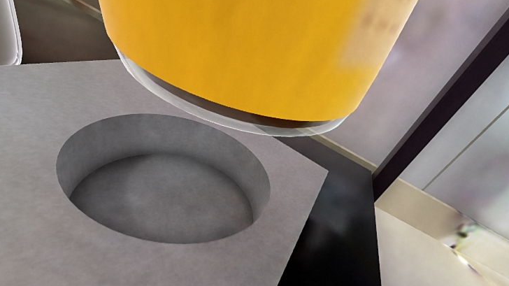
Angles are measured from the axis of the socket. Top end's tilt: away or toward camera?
toward
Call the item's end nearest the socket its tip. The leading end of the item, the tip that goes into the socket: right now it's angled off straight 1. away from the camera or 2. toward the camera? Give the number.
1
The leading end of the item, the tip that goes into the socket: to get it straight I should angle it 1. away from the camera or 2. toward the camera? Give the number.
2
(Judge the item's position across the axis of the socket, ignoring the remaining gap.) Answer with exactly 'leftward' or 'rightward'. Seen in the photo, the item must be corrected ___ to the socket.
leftward
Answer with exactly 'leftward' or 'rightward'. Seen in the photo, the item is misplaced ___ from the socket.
rightward
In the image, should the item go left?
Yes
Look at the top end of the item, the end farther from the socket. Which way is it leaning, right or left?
Left
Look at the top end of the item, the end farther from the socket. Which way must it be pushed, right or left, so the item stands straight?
Right
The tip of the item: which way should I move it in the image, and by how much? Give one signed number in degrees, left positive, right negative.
7.0°
